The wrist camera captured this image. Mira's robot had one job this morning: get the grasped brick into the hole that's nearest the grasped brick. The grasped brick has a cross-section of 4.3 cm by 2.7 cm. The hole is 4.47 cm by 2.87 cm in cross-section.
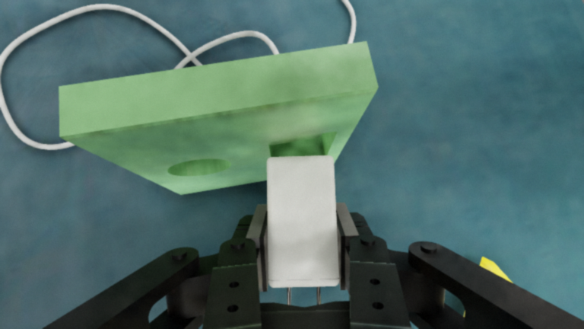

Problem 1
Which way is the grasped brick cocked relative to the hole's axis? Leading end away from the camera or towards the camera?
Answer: Towards

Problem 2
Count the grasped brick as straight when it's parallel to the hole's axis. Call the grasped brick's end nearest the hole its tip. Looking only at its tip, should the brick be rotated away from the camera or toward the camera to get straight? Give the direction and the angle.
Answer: Away from the camera, 4°

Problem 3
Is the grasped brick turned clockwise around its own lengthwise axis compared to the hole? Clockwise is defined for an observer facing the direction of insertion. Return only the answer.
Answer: No

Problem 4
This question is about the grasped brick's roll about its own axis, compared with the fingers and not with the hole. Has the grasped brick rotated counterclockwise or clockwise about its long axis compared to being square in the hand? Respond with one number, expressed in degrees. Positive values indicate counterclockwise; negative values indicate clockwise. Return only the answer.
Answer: 0

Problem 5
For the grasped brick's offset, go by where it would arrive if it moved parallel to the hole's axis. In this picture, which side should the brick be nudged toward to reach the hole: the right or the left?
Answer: It should be nudged toward the right.

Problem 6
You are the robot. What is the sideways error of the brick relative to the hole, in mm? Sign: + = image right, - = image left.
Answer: -1.5 mm
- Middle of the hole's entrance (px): (300,151)
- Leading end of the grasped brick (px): (299,163)
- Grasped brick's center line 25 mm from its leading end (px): (301,218)
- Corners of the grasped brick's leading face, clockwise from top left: (266,156), (333,154), (325,169), (274,170)
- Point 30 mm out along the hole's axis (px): (312,215)
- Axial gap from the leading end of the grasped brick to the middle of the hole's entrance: 6.0 mm
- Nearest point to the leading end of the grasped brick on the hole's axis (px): (303,163)
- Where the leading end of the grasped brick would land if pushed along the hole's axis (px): (297,151)
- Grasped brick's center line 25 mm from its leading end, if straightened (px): (309,217)
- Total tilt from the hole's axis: 10°
